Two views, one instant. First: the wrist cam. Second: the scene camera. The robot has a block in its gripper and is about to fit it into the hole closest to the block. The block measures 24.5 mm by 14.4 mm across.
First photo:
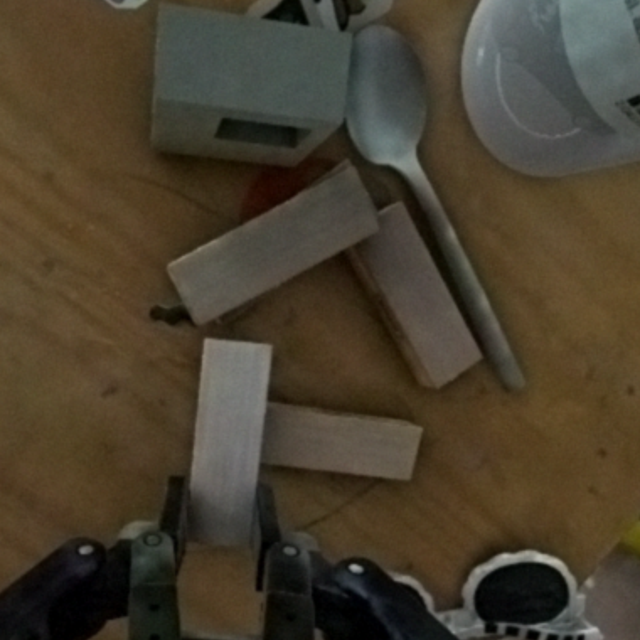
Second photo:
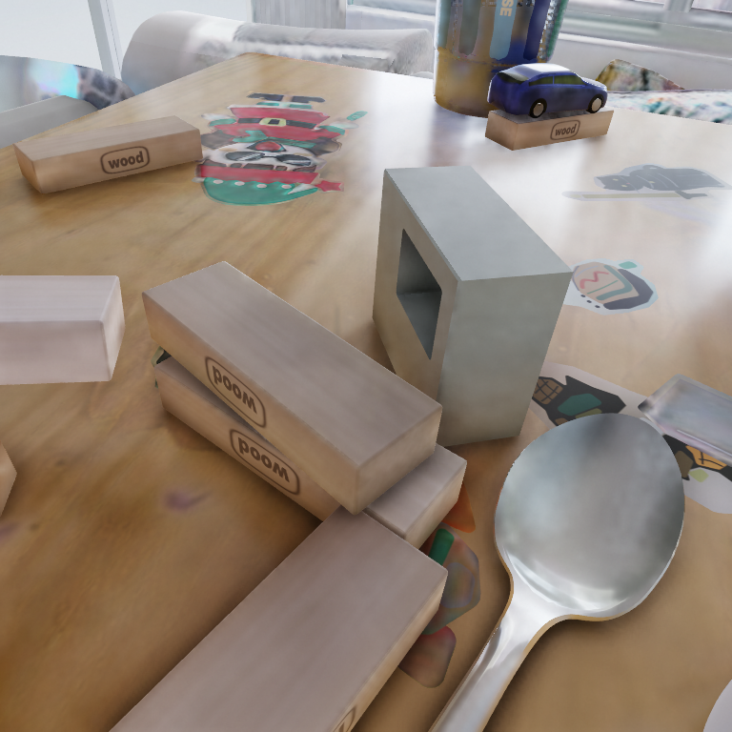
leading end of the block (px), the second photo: (115, 325)
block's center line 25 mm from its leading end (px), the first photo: (230, 408)
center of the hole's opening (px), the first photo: (261, 134)

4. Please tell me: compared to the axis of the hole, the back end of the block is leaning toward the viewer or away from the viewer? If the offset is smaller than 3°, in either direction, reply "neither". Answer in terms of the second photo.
neither

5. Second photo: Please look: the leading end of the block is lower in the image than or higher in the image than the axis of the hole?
lower

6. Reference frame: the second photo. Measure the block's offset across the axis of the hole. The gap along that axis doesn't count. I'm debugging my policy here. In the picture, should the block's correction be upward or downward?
Upward
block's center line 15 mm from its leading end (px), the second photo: (41, 326)
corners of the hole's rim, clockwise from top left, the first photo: (222, 117), (313, 129), (295, 148), (213, 138)

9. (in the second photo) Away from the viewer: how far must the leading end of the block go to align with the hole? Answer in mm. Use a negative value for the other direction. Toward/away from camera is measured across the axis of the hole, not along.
-2.9
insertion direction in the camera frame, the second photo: [0.97, -0.11, 0.22]

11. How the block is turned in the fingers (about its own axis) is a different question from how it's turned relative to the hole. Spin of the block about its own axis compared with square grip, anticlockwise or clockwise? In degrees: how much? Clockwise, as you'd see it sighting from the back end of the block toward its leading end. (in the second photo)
0.5° anticlockwise
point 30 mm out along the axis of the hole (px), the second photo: (293, 302)
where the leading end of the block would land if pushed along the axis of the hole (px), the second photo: (413, 299)
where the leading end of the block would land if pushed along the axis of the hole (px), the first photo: (255, 136)

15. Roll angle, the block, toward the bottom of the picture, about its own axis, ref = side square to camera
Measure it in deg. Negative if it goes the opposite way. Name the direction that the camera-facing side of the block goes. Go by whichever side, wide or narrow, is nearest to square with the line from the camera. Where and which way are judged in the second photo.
26.7

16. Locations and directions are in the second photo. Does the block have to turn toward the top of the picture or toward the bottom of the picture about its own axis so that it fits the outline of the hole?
down

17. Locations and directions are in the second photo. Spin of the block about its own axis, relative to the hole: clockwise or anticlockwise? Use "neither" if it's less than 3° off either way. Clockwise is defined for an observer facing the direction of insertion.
anticlockwise

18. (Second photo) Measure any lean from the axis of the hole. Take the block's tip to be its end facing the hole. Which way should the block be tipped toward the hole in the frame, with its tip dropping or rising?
rising

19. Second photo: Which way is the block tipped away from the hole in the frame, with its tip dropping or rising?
dropping
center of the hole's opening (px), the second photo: (416, 292)
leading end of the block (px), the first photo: (238, 341)
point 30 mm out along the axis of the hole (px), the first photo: (253, 227)
